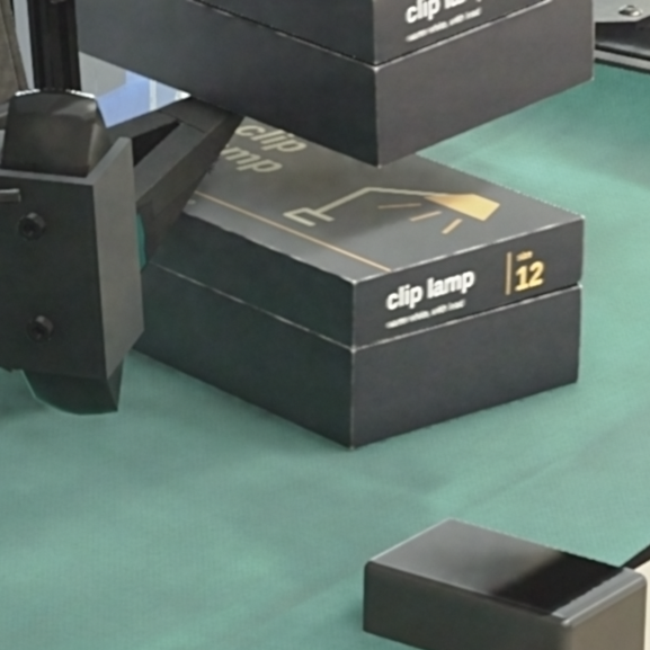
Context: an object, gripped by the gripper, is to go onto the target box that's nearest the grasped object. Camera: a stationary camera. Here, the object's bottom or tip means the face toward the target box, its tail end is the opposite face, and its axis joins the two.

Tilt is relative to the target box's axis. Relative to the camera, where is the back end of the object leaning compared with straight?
Toward the camera

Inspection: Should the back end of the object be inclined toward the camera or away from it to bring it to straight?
The back end should be inclined 5° away from the camera.

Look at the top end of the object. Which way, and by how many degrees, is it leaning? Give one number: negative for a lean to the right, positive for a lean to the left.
+2°

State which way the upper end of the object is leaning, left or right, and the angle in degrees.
Left, 2 degrees

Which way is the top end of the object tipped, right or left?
It's tipped left.

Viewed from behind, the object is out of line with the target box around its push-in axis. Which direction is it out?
Counterclockwise

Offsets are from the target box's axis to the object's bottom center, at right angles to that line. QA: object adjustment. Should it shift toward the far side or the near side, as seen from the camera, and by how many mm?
Near side, 20.6 mm

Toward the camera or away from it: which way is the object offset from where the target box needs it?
Away

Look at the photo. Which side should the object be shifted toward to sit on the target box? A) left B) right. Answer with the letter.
A
